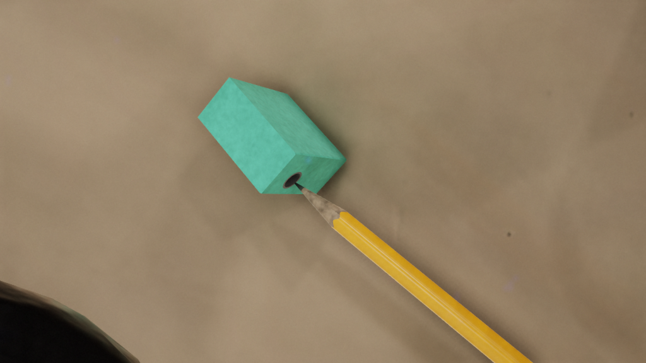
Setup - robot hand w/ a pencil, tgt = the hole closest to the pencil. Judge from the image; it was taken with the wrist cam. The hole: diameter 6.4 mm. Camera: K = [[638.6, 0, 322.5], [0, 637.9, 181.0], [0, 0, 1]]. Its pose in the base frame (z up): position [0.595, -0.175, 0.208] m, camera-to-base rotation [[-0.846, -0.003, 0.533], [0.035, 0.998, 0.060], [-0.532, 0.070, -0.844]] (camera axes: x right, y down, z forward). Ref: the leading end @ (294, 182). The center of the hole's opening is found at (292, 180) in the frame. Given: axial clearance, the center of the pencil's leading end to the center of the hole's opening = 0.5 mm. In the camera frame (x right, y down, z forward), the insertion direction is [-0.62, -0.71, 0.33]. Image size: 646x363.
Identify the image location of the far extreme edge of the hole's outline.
(294, 183)

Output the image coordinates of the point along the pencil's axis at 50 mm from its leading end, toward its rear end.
(412, 280)

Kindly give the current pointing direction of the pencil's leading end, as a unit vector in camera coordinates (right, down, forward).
[-0.73, -0.59, 0.35]

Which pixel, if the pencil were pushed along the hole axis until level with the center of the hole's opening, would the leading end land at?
(293, 181)

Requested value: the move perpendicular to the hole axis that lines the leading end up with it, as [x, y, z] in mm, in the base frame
[-0.6, -0.6, 1.7]

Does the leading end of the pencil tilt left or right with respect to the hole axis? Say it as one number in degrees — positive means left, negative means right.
9

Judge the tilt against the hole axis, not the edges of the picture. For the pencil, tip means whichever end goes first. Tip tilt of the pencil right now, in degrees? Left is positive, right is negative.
+9°

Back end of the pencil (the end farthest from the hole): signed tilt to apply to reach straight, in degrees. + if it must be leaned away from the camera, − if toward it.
2°

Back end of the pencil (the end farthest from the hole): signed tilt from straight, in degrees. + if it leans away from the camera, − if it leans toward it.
-2°

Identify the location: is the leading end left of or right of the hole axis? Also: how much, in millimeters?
0 mm

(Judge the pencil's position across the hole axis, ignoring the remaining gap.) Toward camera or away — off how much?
2 mm away from the camera.

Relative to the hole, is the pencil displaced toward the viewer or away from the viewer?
Away from the viewer

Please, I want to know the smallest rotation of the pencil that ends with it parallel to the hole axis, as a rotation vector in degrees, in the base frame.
[2, 2, -9]

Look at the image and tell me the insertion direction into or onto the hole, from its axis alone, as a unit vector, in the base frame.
[0.70, -0.71, 0.00]
